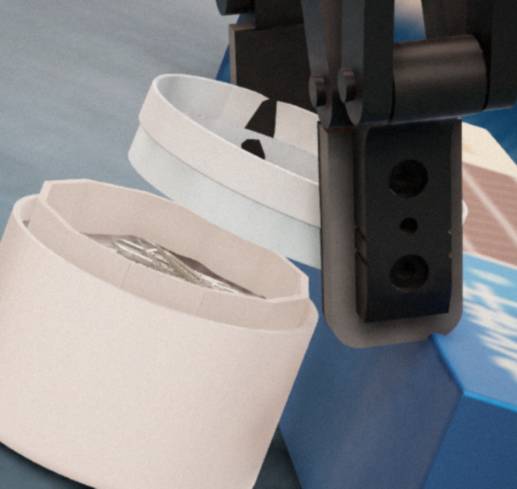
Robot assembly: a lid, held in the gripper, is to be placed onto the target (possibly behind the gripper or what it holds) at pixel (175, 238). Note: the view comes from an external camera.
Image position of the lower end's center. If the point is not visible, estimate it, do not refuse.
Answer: (280, 214)

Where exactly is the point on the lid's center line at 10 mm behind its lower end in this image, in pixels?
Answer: (303, 162)

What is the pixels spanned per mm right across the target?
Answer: 5.8

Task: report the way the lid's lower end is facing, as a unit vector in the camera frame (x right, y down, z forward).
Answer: [-0.37, 0.89, 0.25]

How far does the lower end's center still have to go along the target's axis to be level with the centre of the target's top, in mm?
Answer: 10 mm

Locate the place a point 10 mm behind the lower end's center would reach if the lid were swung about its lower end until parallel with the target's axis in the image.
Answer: (301, 161)

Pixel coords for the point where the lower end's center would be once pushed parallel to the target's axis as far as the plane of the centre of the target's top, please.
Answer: (261, 264)

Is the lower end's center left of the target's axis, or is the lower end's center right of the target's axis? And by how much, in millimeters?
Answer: 15 mm right

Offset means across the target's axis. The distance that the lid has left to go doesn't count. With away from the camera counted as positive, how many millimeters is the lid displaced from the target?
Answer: 5 mm

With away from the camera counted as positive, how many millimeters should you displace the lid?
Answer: -5 mm

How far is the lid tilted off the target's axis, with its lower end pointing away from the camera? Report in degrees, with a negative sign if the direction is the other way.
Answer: -1
